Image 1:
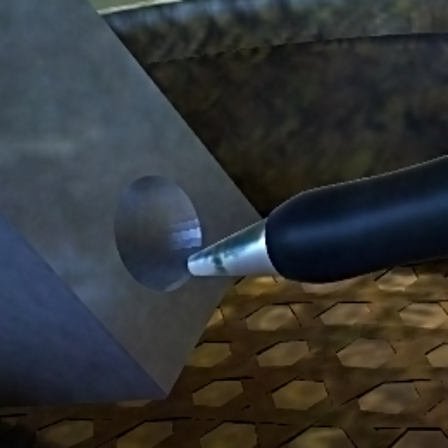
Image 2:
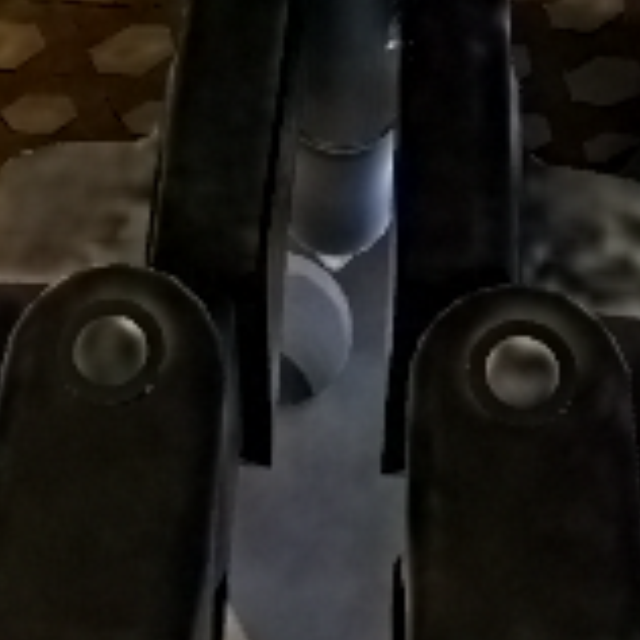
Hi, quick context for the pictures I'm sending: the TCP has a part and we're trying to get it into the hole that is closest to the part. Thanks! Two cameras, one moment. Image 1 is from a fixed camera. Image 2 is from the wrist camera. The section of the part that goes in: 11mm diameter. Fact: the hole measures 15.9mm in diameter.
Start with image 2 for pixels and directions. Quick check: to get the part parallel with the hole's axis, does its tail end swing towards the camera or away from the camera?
away

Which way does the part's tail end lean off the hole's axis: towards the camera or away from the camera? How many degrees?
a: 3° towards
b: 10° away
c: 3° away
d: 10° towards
a

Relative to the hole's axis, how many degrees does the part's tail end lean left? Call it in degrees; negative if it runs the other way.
+5

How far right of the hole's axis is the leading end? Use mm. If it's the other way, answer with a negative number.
+3

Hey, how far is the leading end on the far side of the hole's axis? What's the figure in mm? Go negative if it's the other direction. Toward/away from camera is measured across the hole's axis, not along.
+6

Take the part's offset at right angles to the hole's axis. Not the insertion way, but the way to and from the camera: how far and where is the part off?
6 mm too far from the camera

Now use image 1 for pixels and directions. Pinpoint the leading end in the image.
x=194, y=265

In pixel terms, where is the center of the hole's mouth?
x=159, y=232

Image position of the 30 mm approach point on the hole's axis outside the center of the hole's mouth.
x=329, y=197

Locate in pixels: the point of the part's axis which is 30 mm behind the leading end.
x=397, y=218

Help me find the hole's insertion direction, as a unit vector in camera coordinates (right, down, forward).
[-0.69, 0.22, 0.69]

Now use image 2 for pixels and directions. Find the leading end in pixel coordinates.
x=334, y=256

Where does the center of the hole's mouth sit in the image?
x=275, y=328

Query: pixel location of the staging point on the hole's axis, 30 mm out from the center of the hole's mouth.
x=307, y=232

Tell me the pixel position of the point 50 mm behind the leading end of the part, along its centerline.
x=342, y=78

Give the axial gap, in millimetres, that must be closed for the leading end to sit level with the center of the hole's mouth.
10 mm

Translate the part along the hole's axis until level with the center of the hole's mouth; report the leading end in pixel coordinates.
x=323, y=287

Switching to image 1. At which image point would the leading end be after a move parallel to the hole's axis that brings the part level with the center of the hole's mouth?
x=143, y=273

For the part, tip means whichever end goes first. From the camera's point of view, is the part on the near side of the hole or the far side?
The near side.

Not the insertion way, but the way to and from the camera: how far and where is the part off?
4 mm too close to the camera

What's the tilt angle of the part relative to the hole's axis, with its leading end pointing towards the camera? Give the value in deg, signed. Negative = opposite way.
+6

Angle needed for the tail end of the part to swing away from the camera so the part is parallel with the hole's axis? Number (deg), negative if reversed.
-6
